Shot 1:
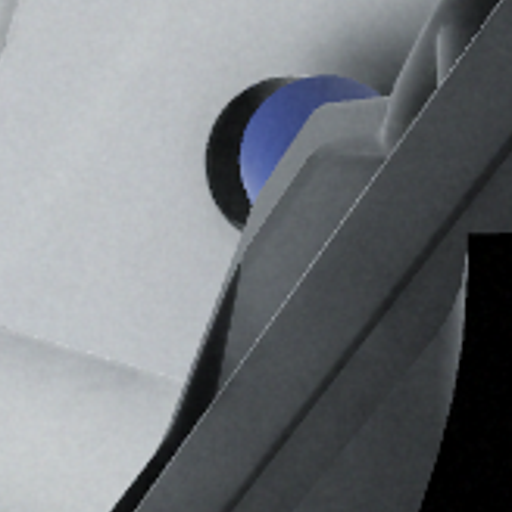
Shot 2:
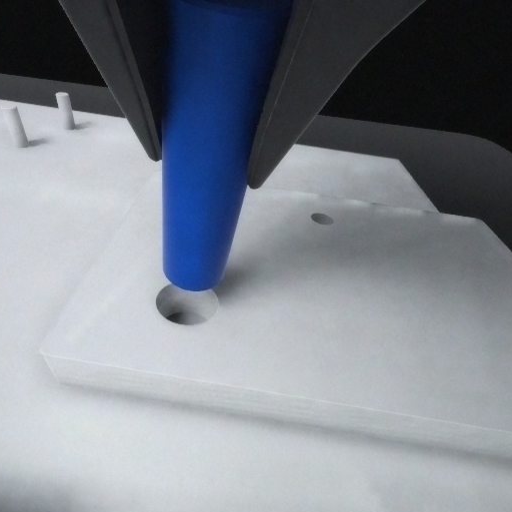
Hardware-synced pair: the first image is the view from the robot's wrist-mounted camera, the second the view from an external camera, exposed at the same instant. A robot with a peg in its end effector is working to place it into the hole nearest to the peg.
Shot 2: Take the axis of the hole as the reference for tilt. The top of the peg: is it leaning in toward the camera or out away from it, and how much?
In toward the camera, 9.6 degrees
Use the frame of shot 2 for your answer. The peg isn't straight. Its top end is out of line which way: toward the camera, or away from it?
toward
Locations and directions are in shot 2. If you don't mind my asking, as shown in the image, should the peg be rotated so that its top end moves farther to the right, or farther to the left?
Its top end should move 2.3° farther to the left.
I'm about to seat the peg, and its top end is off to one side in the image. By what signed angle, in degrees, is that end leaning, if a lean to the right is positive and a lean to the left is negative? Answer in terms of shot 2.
2.3°
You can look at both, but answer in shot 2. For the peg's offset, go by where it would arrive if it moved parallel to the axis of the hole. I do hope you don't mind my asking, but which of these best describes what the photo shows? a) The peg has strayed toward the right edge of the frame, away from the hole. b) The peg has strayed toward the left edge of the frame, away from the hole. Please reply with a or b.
a
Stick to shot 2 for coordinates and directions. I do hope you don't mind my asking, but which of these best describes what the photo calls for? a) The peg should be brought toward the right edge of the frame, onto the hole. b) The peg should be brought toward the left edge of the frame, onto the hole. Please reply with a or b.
b
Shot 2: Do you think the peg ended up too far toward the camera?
No
